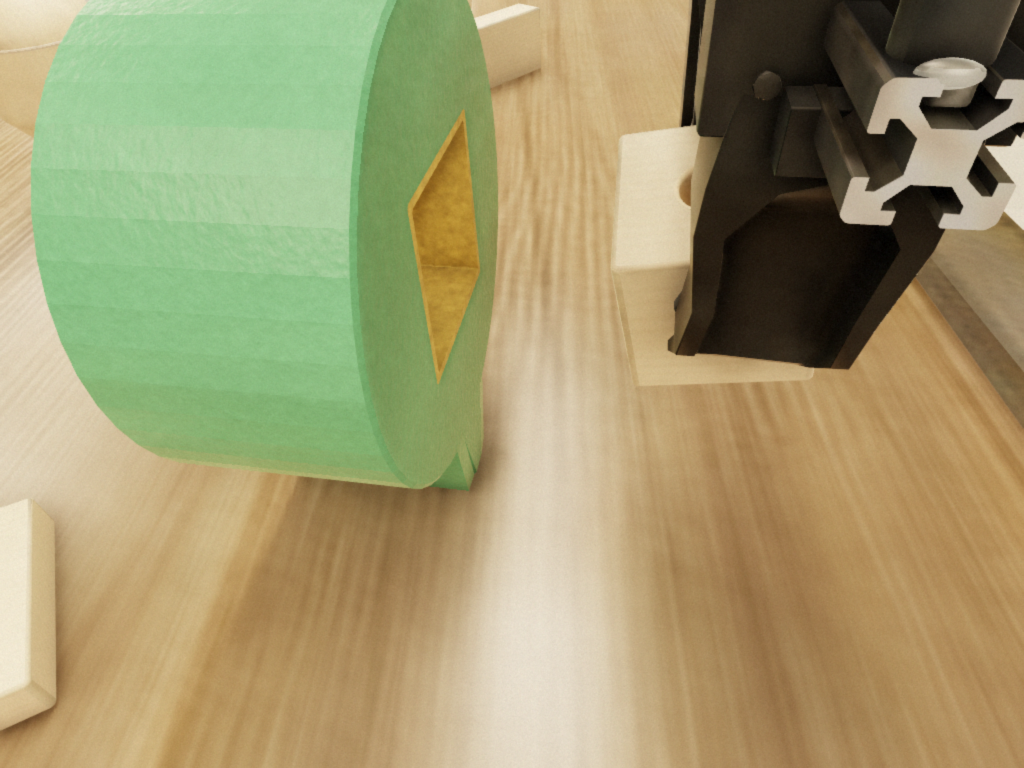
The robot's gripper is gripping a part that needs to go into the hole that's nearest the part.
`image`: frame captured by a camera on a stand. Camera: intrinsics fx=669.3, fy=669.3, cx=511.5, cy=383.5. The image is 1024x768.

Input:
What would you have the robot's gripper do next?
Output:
Swing the part's tail end 8° down in the image and 5° away from the camera, pivoting on its leading end. Twist it 13° clockwise, as seen from its tail end. Shift the part 2 mm up in the image and 2 mm towards the camera. Then slide it straight in.
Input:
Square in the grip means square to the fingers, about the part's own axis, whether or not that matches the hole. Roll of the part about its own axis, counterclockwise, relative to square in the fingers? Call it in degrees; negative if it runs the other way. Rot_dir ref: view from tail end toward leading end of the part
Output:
+14
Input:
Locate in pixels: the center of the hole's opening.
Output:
[451, 245]
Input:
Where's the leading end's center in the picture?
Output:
[624, 264]
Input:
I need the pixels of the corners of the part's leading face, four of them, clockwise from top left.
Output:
[617, 133], [635, 259], [631, 387], [609, 271]
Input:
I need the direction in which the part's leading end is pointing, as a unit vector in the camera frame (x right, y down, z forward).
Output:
[-0.96, 0.04, 0.27]
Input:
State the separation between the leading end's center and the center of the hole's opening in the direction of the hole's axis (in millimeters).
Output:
30
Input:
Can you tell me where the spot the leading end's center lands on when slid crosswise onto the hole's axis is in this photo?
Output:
[625, 254]
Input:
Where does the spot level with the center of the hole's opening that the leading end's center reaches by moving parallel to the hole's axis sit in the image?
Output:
[454, 255]
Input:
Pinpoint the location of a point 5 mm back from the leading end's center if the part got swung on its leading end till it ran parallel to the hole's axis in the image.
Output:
[654, 265]
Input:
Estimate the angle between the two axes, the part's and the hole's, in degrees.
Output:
10
